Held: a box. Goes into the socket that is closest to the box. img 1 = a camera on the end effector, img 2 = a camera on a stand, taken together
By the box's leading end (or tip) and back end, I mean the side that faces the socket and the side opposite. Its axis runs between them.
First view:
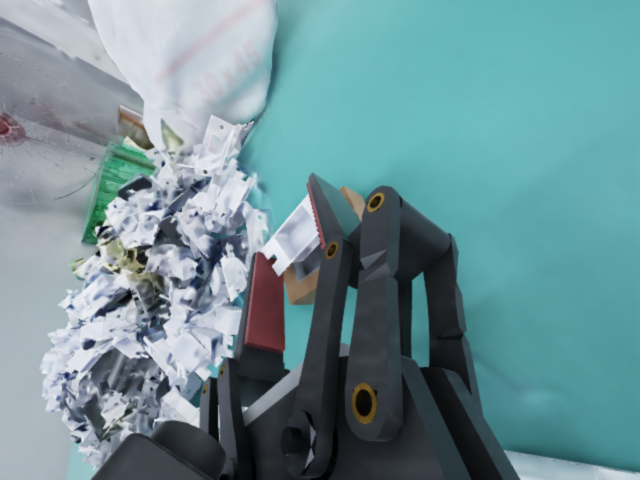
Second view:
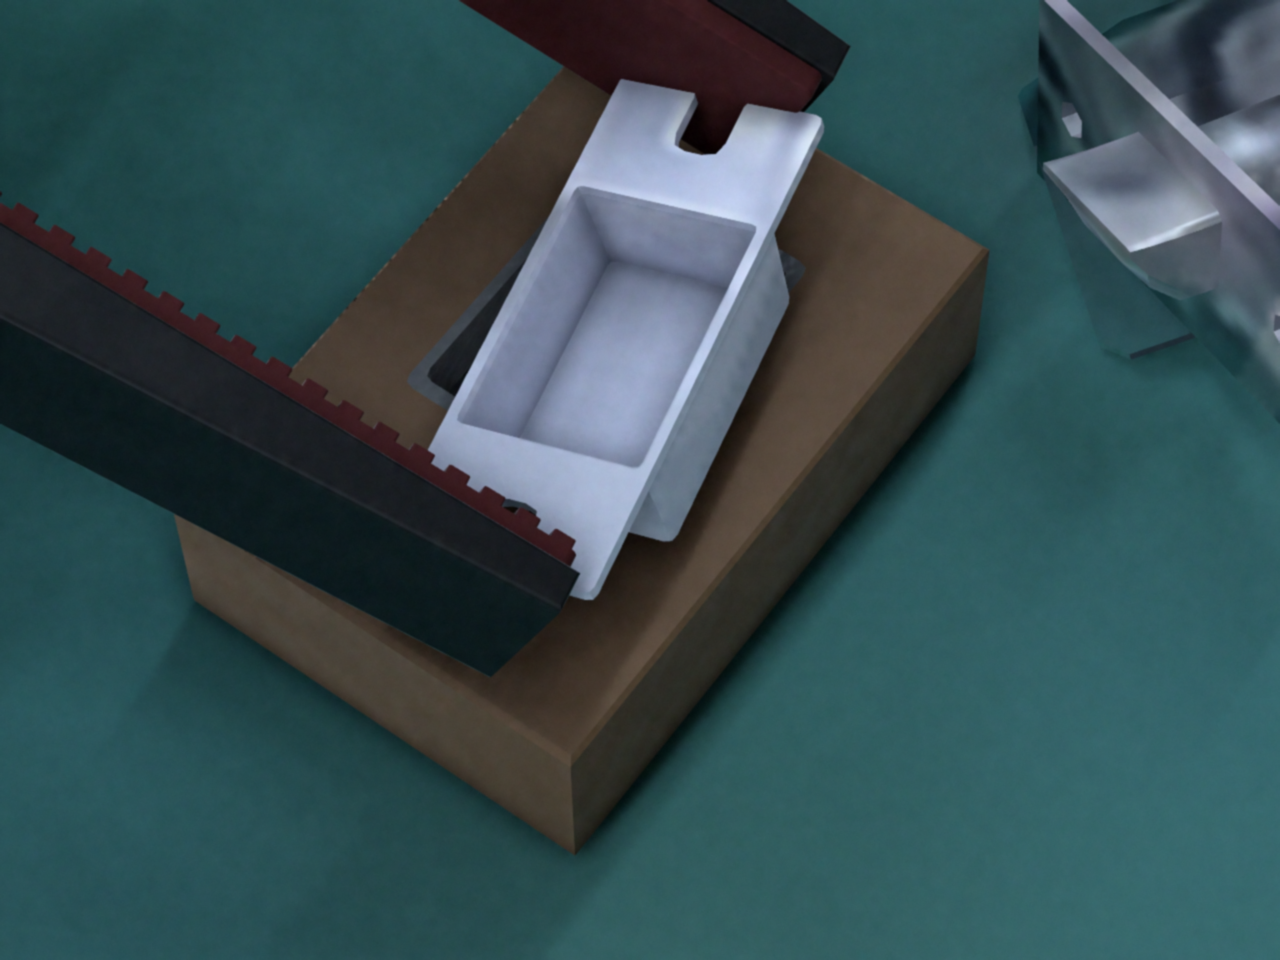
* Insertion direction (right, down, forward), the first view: [0.66, 0.18, 0.72]
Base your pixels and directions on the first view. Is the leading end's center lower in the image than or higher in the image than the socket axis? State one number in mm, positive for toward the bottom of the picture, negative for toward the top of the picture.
-13
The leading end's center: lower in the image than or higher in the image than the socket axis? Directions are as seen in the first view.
Higher
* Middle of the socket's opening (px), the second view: (607, 324)
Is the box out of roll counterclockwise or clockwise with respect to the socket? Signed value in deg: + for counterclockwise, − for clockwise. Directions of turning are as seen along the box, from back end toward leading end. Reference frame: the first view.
+12.0
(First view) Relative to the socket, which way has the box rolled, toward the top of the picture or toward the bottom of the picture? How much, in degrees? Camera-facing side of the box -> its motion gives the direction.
Up, 12.0 deg
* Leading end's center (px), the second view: (640, 397)
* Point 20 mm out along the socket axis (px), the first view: (289, 250)
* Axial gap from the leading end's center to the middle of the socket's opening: 6 mm
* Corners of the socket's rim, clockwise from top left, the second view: (609, 164), (790, 272), (606, 492), (423, 376)
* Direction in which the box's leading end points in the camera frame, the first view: [0.51, 0.04, 0.86]
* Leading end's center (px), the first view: (308, 234)
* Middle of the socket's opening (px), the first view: (309, 254)
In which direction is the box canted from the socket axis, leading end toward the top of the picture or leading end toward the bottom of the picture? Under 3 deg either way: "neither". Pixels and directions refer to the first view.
Up
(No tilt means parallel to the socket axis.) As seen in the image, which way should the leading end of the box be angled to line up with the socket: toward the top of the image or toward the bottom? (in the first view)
bottom
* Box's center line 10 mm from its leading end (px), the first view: (299, 233)
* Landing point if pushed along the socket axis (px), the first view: (313, 236)
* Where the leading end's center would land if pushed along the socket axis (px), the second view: (641, 424)
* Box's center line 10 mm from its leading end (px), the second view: (617, 346)
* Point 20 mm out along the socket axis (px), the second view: (605, 225)
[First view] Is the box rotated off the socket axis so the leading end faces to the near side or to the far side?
Far side
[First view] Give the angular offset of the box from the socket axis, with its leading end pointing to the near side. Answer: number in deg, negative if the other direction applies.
-12.8
